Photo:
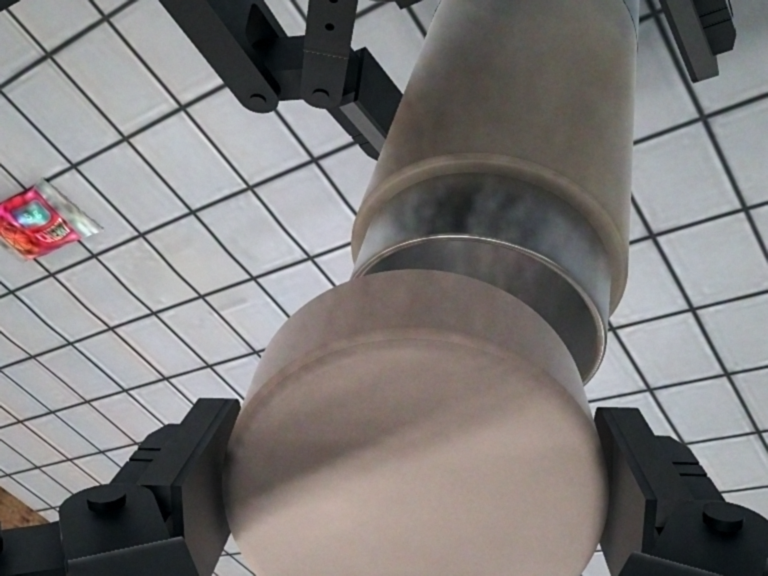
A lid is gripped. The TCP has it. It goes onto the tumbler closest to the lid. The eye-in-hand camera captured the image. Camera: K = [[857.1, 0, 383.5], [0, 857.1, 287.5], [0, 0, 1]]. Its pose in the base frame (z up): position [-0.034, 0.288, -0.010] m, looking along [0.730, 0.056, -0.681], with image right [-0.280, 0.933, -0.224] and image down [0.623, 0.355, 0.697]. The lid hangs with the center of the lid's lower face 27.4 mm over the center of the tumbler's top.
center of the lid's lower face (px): (416, 422)
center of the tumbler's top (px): (470, 334)
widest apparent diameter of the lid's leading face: 336 px
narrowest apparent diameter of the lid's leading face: 285 px
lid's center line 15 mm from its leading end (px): (414, 469)
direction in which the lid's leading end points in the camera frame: [0.05, -0.41, 0.91]
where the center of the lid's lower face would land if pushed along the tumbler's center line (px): (441, 318)
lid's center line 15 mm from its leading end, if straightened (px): (399, 490)
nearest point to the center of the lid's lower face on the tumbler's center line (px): (448, 439)

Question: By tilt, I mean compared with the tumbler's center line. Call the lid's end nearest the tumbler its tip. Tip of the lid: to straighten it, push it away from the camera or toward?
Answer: Toward

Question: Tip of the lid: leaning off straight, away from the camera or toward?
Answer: Away

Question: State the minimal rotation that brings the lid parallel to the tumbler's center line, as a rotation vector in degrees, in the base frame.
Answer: [3, 23, 0]

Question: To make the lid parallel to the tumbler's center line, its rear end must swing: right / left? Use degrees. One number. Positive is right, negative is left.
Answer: -7

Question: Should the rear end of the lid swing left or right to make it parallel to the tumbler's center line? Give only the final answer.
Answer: left

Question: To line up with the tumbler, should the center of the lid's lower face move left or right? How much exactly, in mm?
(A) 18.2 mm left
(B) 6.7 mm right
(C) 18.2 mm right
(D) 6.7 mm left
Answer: B

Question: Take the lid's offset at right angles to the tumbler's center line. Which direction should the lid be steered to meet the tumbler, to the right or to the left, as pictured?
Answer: It should be steered to the right.

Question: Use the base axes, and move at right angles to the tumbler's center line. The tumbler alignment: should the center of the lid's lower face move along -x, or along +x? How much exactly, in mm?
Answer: 1.6 mm +x

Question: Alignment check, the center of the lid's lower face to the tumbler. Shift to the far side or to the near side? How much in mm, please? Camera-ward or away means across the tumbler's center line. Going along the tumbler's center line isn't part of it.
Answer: 3.0 mm to the far side

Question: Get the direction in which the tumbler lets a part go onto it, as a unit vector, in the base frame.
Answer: [0.00, 0.00, -1.00]

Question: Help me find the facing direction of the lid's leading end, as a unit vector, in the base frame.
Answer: [0.40, -0.04, -0.92]
